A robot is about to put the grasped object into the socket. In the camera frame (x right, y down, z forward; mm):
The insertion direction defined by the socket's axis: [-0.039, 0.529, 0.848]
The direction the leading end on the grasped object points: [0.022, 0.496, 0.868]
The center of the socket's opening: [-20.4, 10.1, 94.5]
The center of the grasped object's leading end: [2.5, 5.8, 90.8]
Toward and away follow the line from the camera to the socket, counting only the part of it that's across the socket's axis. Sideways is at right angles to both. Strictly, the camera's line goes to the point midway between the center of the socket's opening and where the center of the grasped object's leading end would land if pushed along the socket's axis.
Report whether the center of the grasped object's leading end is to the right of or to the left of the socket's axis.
Right
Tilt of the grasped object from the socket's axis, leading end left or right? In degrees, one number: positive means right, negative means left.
+4
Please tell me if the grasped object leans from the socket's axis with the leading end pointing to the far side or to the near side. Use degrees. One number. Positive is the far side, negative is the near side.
+2
